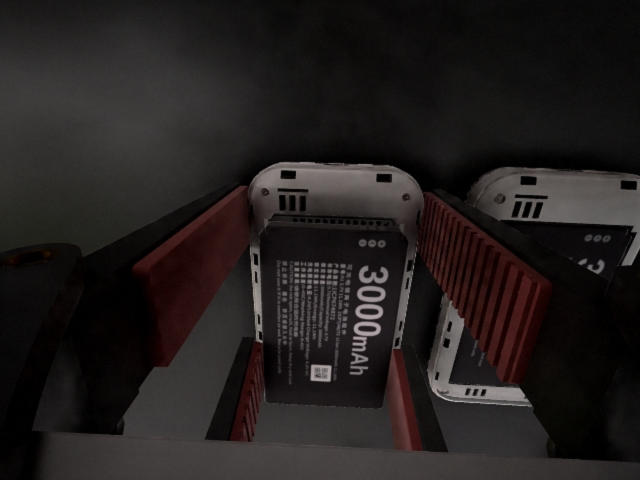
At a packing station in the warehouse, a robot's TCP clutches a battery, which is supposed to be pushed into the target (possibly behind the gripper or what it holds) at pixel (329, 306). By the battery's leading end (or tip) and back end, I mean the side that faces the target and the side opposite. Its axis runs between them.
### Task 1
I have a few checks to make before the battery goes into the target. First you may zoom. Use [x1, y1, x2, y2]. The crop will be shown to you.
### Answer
[150, 120, 460, 430]
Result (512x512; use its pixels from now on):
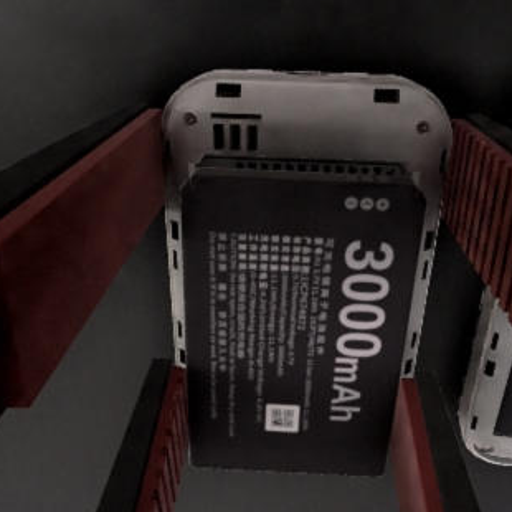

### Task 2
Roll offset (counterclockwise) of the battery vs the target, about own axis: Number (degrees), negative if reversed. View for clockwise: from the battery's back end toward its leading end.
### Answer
-1

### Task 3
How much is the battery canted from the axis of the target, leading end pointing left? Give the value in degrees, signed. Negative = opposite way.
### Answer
1

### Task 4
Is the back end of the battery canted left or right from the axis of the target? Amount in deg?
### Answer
right, 1 deg

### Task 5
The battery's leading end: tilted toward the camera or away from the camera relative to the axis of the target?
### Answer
away

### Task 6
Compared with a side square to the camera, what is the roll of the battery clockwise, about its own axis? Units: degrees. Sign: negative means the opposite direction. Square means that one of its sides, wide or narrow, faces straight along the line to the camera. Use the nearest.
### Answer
3
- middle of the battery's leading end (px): x=294, y=327
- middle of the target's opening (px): x=297, y=307
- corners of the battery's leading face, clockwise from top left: x=184, y=164, x=424, y=175, x=382, y=456, x=192, y=446
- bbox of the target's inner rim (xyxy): [186, 150, 423, 431]
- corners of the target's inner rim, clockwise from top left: x=186, y=150, x=423, y=159, x=383, y=431, x=200, y=421
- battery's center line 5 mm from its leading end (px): x=294, y=341
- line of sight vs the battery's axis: 36 deg
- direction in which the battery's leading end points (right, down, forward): [0.03, -0.37, 0.93]
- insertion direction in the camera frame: [0.04, -0.41, 0.91]
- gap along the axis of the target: 0.008 m
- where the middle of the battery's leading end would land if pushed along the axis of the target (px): x=295, y=307
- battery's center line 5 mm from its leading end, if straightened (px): x=294, y=341
